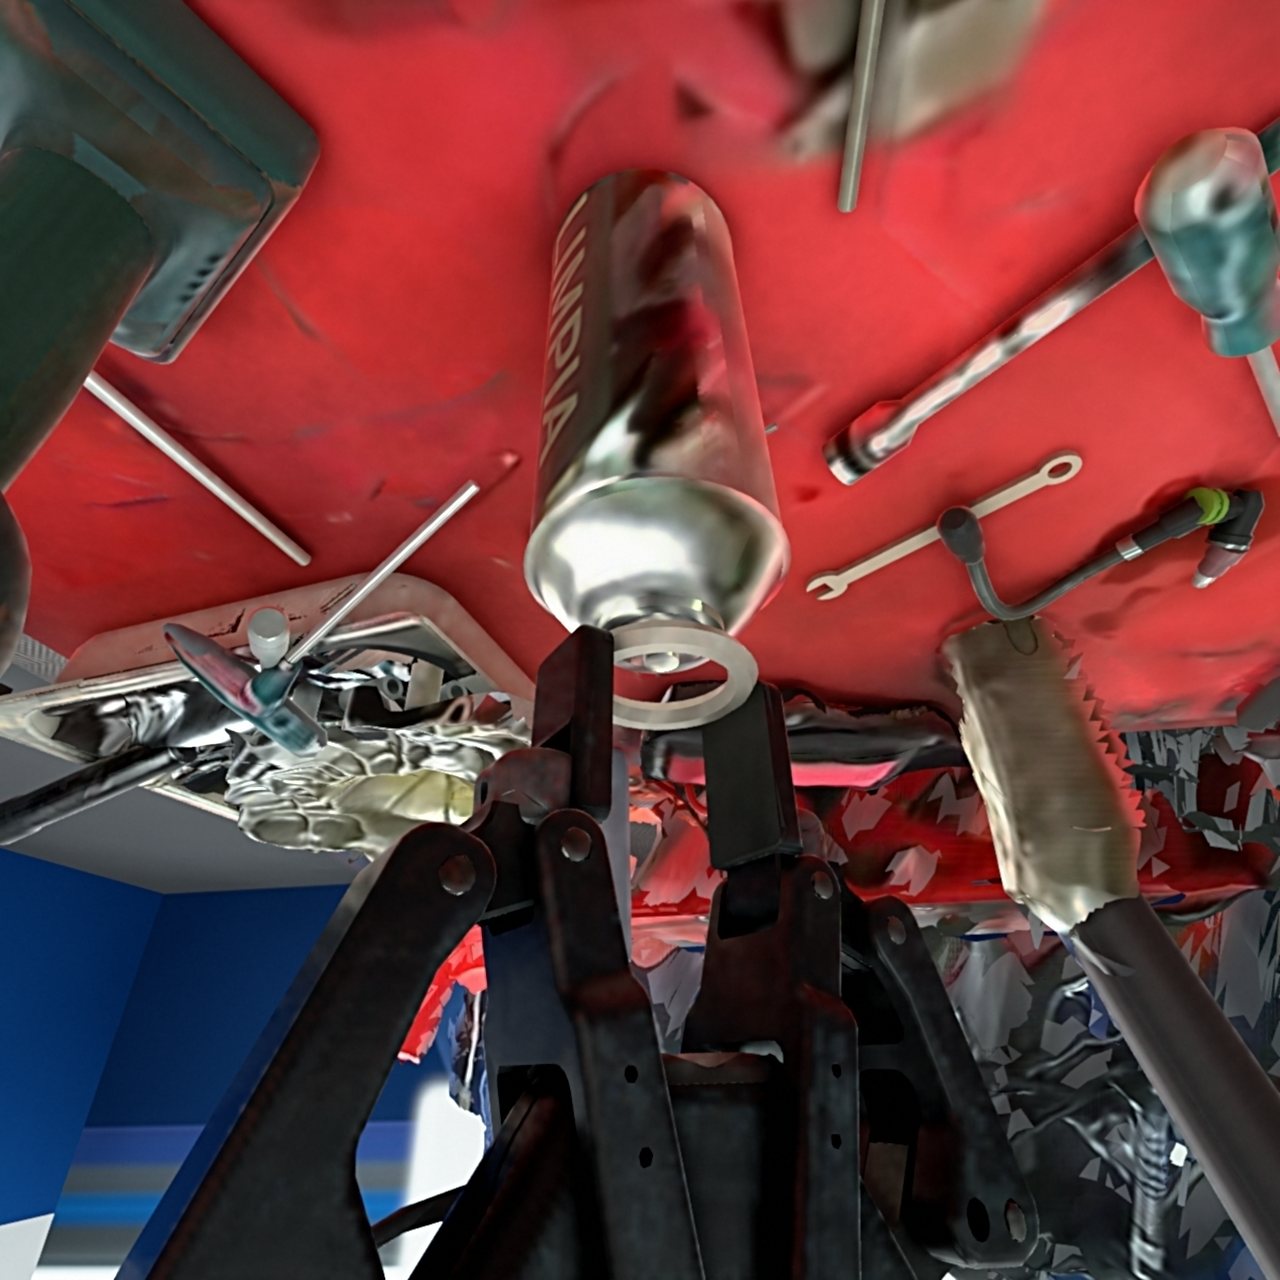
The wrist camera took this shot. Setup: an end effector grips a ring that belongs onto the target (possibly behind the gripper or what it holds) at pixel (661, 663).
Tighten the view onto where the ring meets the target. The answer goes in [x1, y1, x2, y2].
[580, 500, 860, 780]
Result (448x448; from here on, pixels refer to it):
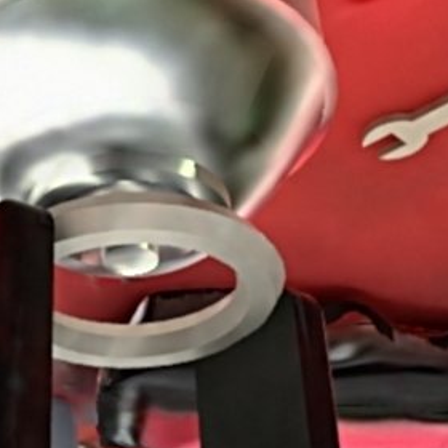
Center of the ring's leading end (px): (131, 270)
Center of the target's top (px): (130, 261)
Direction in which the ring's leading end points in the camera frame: [-0.01, -0.84, 0.55]
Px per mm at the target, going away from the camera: 3.5
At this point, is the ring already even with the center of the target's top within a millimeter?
No
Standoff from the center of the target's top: 3.8 mm
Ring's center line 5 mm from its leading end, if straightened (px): (133, 302)
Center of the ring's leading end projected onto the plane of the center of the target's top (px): (130, 247)
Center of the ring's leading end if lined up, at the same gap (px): (131, 284)
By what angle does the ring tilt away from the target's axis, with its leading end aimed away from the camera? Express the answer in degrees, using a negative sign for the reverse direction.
1.1
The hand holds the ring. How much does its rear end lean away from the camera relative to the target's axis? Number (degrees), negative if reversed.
-1.1
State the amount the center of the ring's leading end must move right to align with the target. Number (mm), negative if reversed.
-0.2
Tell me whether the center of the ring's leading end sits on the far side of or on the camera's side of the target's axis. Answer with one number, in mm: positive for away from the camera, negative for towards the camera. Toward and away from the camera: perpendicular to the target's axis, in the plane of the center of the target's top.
-3.9
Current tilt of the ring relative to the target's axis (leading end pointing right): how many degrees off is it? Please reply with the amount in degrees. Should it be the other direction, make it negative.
0.5
